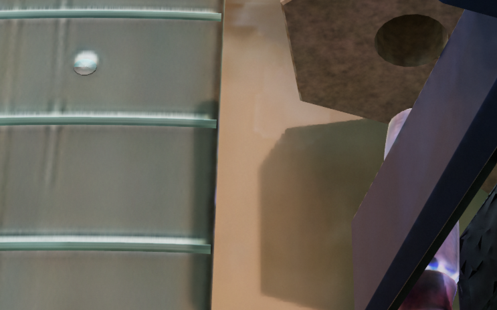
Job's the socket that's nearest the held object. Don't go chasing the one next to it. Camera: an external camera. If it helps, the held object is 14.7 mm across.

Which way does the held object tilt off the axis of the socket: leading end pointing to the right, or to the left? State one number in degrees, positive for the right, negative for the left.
2

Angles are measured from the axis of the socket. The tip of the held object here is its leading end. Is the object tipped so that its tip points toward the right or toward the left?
Its tip points toward the right.

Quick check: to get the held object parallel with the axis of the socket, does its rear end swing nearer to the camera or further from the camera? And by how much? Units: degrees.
nearer, 8°

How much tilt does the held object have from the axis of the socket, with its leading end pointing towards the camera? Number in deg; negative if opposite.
8

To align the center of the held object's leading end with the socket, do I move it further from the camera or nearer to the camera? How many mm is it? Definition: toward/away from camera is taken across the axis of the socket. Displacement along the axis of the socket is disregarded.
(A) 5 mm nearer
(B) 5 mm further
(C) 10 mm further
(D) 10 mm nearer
A

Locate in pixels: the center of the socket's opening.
[411, 40]

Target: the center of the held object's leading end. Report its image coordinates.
[418, 121]

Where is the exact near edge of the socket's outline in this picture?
[409, 14]

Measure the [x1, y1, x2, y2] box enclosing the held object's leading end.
[388, 103, 448, 138]

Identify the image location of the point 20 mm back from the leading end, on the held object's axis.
[421, 202]

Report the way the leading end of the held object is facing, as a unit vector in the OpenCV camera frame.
[0.03, -0.82, 0.57]

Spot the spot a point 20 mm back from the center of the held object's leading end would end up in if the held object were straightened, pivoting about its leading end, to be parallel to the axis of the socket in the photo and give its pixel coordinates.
[424, 194]

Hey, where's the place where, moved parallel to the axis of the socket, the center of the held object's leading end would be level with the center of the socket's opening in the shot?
[413, 57]

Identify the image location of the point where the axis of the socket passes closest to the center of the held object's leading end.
[416, 104]
